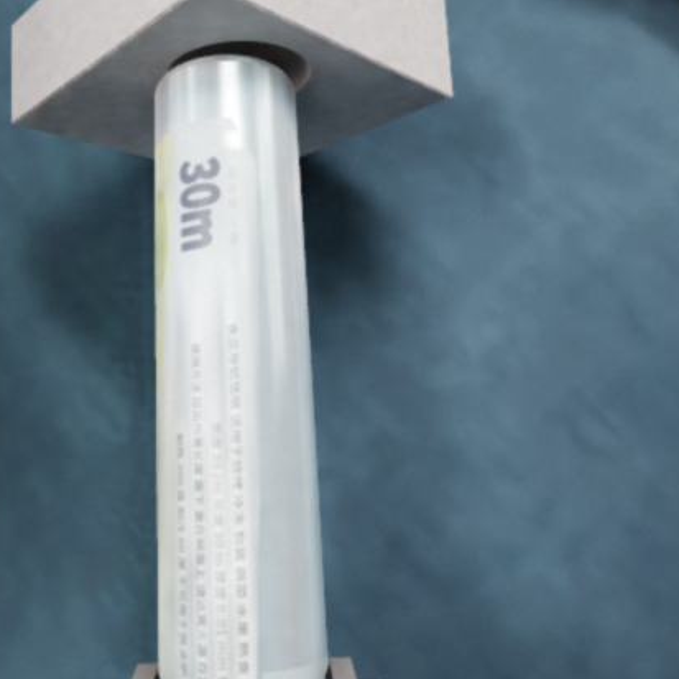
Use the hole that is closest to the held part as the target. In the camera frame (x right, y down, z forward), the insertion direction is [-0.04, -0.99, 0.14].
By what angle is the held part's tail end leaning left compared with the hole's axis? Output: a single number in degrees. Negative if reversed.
0
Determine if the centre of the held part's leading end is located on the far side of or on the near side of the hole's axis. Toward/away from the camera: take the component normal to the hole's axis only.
Far side
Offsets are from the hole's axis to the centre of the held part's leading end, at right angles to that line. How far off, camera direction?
3.4 mm too far from the camera.
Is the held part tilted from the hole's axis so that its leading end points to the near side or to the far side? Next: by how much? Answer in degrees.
5° to the far side
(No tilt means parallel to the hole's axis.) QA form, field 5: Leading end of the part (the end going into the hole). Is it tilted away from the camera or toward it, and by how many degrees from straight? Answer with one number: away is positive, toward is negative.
5°
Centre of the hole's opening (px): (237, 77)
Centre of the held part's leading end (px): (224, 89)
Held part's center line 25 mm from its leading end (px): (227, 175)
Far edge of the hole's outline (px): (238, 108)
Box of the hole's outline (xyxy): [165, 41, 310, 108]
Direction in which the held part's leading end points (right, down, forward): [-0.04, -0.97, 0.23]
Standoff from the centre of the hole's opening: 1.7 mm
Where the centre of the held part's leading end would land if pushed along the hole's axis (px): (224, 84)
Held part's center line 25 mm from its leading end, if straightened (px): (228, 178)
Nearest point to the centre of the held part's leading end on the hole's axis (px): (238, 83)
